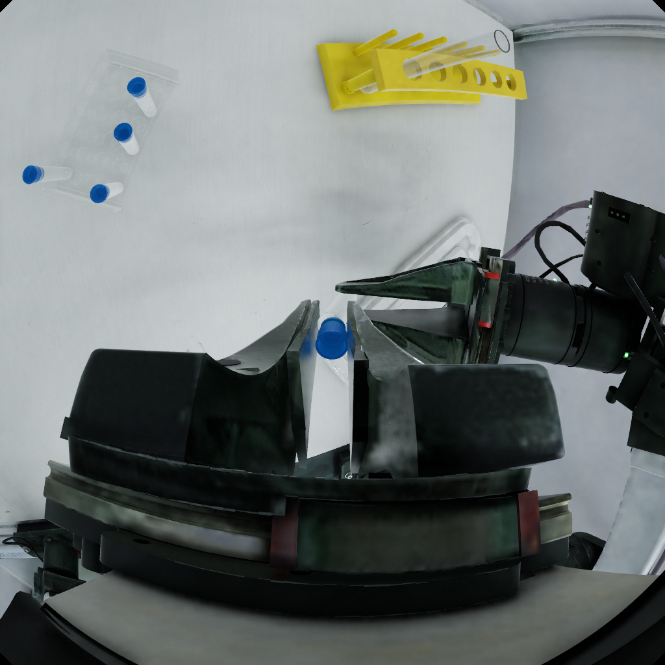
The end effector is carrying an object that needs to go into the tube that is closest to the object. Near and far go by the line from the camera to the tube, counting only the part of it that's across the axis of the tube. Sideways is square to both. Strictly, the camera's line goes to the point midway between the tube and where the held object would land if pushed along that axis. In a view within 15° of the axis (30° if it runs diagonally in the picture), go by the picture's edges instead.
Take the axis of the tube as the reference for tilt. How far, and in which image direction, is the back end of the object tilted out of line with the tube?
11.1° to the right
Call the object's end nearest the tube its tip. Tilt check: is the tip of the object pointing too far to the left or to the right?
left
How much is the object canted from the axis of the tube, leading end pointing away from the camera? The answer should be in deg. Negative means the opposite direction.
-5.1
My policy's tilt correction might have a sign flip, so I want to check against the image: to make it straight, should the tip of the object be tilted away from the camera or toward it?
The tip should be tilted away from the camera.
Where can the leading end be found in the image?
[333, 327]
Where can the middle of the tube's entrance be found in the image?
[330, 325]
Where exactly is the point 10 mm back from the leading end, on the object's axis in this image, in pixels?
[332, 337]
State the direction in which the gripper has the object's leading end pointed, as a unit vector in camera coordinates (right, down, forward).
[0.04, -0.45, 0.89]
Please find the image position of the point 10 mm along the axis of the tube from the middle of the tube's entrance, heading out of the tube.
[326, 331]
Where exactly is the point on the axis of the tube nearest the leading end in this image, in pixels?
[329, 326]
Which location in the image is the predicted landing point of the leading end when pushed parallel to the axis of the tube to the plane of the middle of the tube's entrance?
[334, 325]
